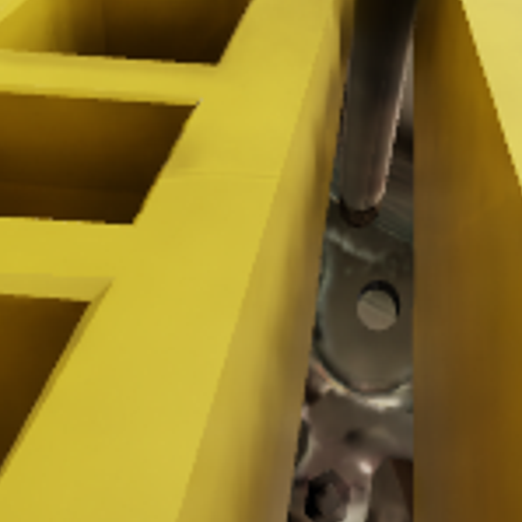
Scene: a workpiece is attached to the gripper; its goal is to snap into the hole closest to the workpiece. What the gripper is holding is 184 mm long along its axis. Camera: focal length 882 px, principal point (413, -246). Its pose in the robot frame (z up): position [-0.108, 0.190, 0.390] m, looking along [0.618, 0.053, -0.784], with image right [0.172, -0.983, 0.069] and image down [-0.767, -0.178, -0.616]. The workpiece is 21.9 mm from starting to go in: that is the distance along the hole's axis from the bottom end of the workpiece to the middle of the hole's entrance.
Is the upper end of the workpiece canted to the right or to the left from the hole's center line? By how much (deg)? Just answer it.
right, 1°
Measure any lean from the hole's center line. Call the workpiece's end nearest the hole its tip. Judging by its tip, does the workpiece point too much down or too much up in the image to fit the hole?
down
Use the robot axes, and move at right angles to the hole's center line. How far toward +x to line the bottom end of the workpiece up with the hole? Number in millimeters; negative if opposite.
-7.3
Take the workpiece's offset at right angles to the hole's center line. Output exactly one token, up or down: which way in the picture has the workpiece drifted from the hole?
up
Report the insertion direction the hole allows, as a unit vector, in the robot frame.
[0.00, 0.00, -1.00]
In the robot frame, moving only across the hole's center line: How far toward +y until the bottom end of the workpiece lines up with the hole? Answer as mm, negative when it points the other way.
-4.8
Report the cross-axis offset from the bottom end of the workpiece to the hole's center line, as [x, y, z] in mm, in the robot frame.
[-7.3, -4.8, 0.0]
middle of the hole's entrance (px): (378, 304)
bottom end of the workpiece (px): (359, 206)
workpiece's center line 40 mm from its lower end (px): (377, 64)
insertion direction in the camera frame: [-0.07, 0.62, 0.78]
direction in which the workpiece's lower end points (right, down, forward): [-0.09, 0.69, 0.72]
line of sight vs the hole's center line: 7°
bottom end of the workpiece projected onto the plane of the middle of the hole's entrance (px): (355, 239)
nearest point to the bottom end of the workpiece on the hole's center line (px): (385, 281)
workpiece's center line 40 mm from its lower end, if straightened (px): (368, 109)
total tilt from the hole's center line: 6°
